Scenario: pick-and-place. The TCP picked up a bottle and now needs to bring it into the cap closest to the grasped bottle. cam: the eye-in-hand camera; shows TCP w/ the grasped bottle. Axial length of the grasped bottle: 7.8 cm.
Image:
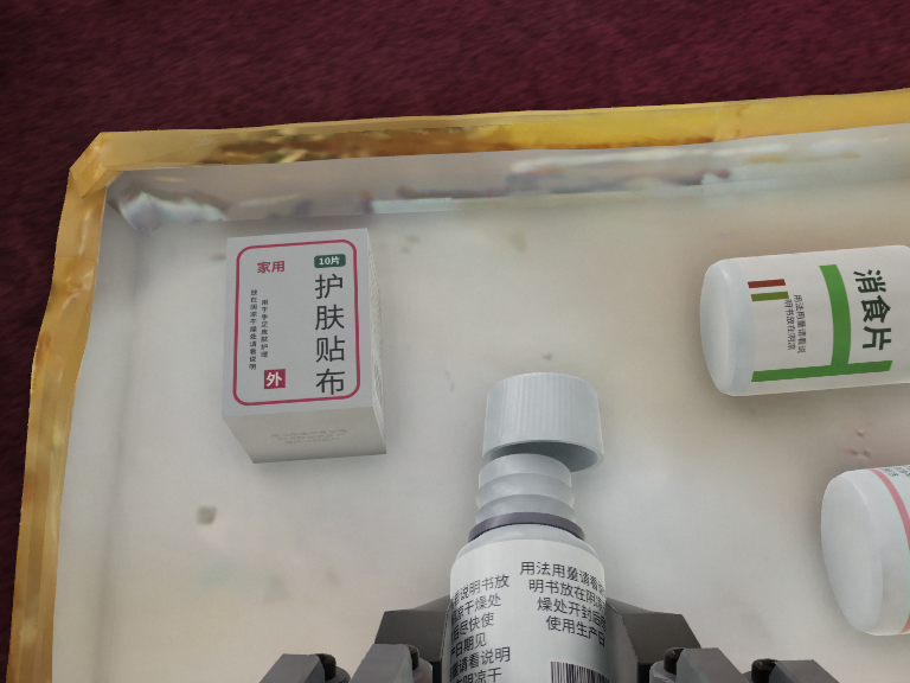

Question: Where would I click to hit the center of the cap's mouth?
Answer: (543, 459)

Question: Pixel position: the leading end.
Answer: (524, 478)

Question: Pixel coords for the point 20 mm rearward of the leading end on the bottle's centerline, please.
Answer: (526, 556)

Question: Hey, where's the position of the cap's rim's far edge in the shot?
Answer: (542, 475)

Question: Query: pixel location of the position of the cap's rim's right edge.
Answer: (598, 458)

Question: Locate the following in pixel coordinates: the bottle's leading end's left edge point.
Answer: (478, 478)

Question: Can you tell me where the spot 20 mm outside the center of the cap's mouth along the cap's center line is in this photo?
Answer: (544, 543)

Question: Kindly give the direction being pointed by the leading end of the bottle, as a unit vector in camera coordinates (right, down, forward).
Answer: [0.02, -0.79, 0.62]

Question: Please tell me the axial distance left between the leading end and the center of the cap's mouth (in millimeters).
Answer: 4.6 mm

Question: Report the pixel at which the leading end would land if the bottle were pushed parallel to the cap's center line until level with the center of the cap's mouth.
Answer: (524, 459)

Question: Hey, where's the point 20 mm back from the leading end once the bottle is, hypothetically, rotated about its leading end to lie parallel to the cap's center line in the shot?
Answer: (525, 564)

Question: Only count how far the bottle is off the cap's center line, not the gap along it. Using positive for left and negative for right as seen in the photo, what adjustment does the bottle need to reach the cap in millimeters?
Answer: -4.4 mm

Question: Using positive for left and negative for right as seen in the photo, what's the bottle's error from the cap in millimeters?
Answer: +4.4 mm

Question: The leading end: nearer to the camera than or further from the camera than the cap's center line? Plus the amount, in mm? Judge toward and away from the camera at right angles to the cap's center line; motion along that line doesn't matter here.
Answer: 0.0 mm

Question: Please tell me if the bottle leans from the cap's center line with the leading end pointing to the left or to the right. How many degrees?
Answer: left, 1 degree

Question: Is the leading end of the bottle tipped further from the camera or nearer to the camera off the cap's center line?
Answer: further

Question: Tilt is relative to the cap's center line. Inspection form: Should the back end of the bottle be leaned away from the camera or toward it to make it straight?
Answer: The back end should be leaned 14° away from the camera.

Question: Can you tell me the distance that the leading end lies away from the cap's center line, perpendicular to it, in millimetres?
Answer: 4.4 mm
